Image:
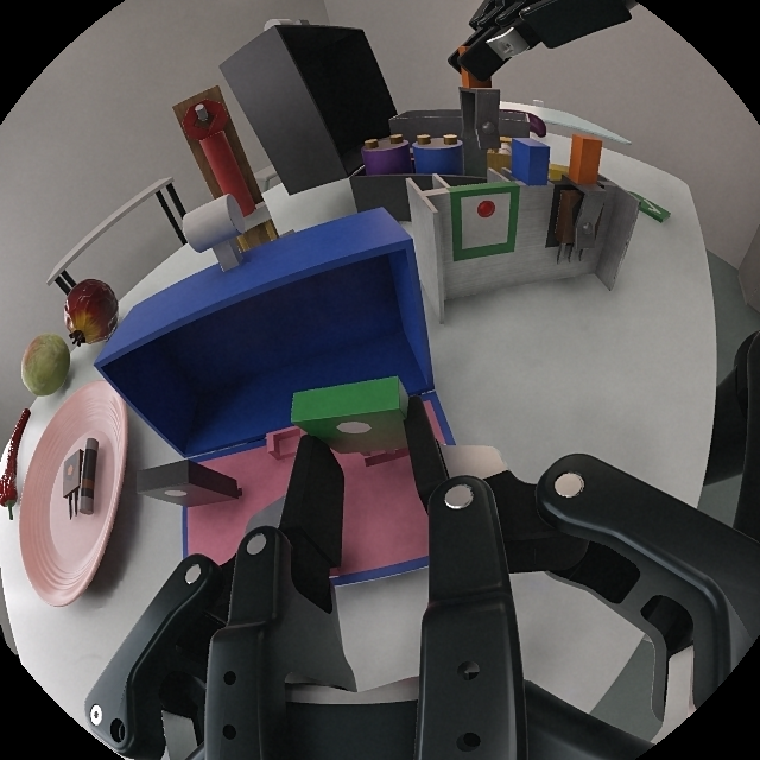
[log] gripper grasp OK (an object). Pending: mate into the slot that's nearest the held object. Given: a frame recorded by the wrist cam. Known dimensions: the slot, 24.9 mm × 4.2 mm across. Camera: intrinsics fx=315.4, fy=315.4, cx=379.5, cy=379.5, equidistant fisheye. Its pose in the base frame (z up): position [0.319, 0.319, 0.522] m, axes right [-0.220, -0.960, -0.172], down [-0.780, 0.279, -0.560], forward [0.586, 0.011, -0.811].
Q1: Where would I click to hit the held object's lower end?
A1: (393, 452)
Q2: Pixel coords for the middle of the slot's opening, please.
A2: (393, 455)
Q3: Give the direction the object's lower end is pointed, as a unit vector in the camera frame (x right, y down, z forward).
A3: [0.28, 0.45, 0.85]
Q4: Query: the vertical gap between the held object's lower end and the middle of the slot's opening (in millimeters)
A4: 2.8 mm
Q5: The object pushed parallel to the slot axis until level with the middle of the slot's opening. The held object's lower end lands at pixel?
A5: (394, 454)
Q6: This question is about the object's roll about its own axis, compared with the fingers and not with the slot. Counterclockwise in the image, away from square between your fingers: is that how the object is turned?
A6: No
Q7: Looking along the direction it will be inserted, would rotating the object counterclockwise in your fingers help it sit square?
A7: Yes
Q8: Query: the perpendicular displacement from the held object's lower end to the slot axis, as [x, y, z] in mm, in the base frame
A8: [0.0, 0.3, 0.0]
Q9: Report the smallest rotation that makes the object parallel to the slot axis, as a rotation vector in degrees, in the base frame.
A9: [8, 5, 0]
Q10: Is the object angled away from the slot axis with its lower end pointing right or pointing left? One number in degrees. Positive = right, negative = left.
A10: +8
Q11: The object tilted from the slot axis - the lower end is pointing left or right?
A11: Right
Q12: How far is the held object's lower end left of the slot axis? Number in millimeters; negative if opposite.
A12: -0.3
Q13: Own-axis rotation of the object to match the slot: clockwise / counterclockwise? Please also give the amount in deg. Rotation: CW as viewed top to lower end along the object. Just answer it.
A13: Counterclockwise, 13 deg
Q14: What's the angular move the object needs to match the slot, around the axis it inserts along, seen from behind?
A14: 13 degrees counterclockwise
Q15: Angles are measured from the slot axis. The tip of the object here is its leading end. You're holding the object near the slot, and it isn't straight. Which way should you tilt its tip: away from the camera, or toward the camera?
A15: toward
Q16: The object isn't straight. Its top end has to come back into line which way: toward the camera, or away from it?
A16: away
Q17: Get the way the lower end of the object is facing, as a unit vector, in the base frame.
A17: [0.08, -0.14, -0.99]
